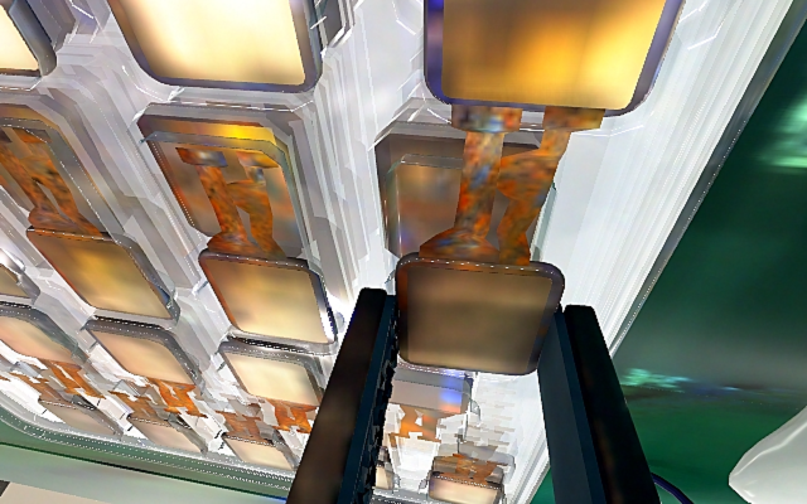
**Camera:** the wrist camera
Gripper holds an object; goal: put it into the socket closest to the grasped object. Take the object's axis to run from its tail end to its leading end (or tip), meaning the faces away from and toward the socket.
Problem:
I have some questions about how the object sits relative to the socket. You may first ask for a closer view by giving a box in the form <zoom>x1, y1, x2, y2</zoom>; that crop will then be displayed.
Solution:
<zoom>350, 90, 760, 500</zoom>
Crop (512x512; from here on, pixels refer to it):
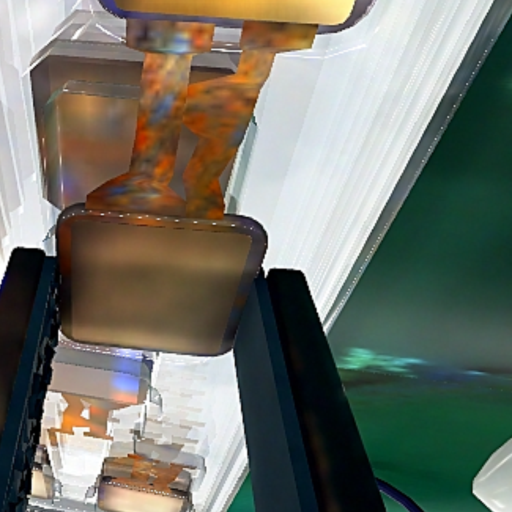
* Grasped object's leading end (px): (152, 281)
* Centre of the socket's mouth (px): (135, 258)
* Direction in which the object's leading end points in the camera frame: [0.13, -0.69, 0.71]
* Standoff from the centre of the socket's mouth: 5.0 mm
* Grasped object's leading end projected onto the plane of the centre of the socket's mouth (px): (154, 259)
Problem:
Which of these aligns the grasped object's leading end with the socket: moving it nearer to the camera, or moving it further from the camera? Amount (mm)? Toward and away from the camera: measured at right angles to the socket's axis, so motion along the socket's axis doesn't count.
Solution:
0.4 mm further
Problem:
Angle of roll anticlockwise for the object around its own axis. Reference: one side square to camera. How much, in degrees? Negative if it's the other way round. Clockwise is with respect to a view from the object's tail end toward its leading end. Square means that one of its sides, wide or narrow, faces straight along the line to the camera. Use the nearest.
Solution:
-4
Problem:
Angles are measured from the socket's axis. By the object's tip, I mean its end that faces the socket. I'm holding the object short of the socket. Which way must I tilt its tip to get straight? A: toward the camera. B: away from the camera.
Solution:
A
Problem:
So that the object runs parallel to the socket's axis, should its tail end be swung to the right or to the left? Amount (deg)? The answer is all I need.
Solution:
3° left
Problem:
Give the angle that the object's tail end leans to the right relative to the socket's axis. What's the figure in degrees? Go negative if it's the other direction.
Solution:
3
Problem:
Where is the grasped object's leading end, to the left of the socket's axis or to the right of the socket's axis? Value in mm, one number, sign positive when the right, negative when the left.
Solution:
3.6
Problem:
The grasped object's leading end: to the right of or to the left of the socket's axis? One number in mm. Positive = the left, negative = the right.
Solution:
-3.6
